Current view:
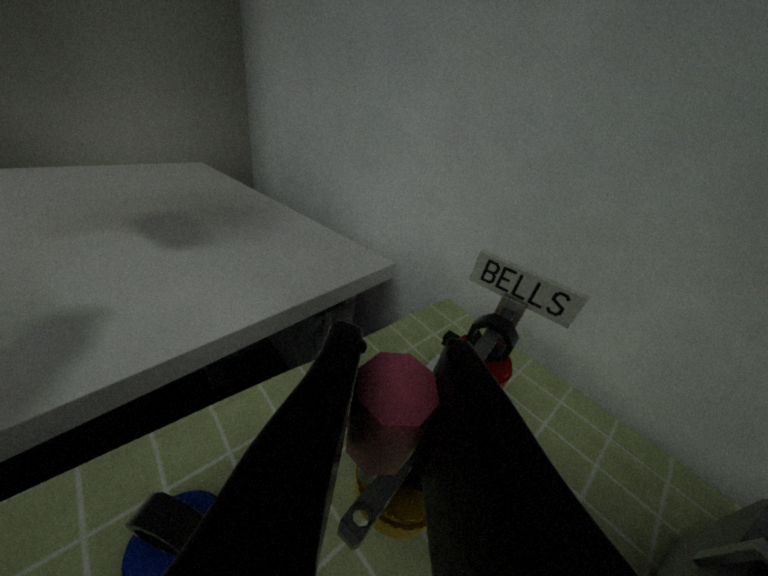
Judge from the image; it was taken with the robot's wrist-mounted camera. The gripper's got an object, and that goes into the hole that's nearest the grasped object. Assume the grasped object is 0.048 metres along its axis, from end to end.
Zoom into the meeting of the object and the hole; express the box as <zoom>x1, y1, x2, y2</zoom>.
<zoom>280, 400, 430, 550</zoom>
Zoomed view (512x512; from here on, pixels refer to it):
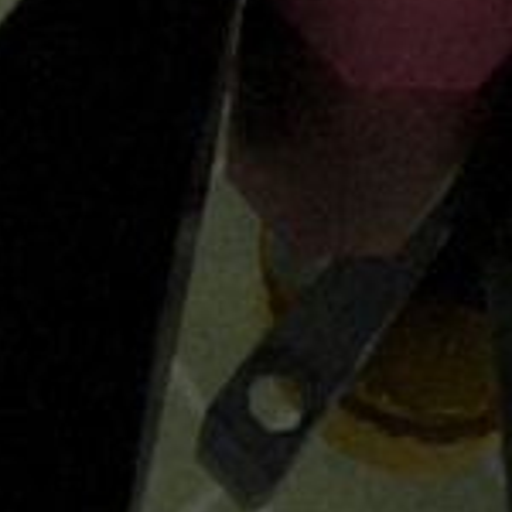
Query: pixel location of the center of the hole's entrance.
(280, 389)
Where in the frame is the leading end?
(289, 270)
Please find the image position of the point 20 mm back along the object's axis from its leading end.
(325, 169)
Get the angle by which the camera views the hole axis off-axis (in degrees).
19°
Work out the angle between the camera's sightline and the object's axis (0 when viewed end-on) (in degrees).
19°
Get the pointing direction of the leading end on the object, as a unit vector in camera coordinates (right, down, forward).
[-0.17, 0.76, 0.63]
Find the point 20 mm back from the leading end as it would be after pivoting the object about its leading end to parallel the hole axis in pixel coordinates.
(327, 146)
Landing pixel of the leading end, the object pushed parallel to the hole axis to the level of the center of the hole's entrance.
(249, 401)
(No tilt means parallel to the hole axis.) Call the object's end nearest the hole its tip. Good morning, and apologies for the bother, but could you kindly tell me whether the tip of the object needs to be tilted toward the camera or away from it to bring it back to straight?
Toward
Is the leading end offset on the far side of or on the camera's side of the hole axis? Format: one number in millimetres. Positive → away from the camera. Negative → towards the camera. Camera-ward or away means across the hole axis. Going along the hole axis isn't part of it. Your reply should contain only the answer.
-2.0
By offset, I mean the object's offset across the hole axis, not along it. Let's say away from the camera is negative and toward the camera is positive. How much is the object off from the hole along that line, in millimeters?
+2.0 mm
